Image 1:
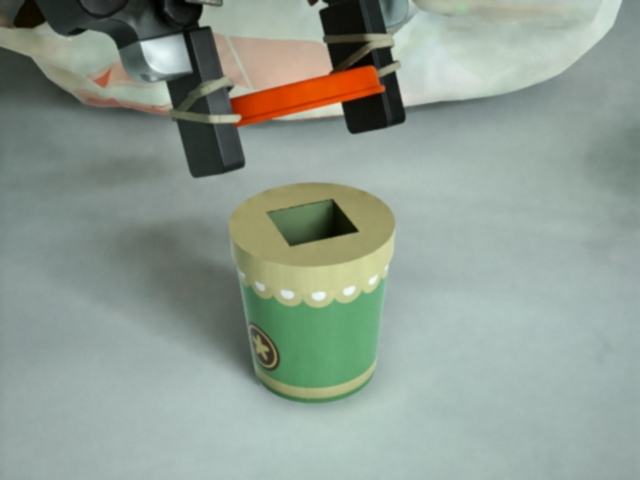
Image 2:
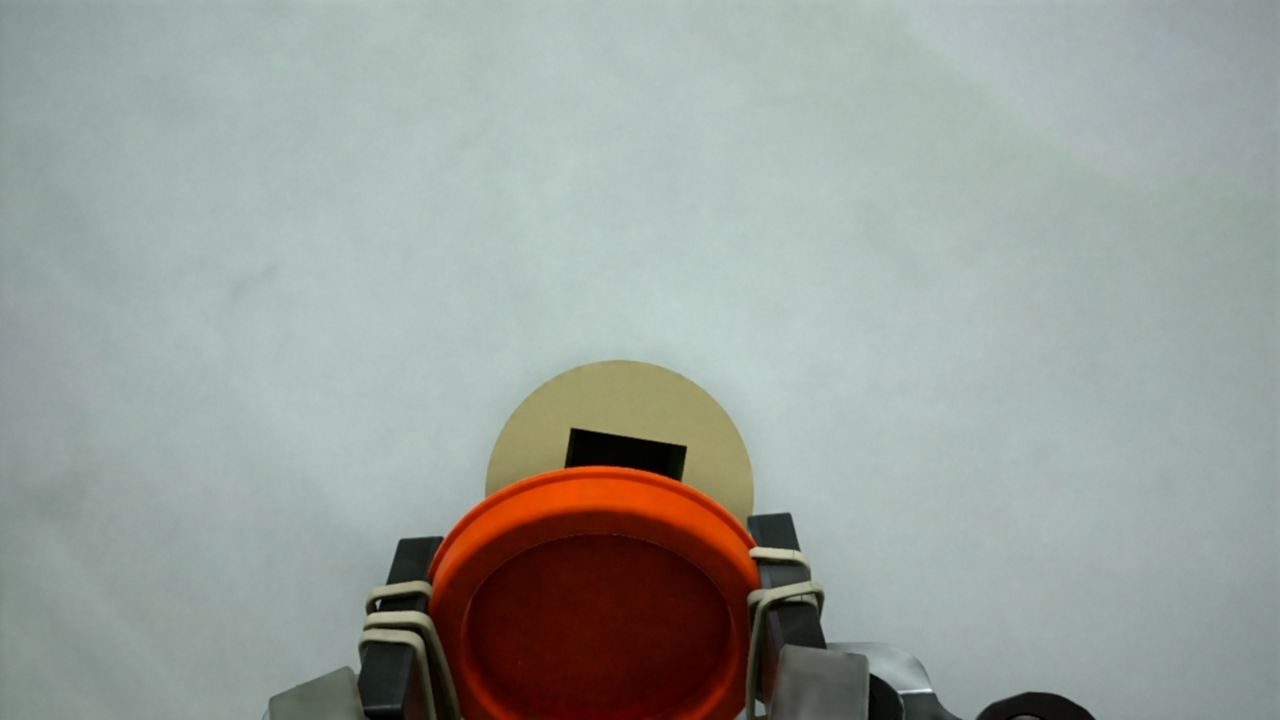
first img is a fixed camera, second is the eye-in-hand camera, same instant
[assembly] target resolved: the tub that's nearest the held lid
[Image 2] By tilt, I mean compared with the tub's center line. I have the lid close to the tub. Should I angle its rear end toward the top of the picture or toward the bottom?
Top
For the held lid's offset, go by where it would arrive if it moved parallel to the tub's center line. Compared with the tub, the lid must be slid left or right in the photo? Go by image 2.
Right
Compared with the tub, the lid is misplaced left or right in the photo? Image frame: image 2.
Left
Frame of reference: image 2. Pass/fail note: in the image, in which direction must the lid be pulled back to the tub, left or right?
Right
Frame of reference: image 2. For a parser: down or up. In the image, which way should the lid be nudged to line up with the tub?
up
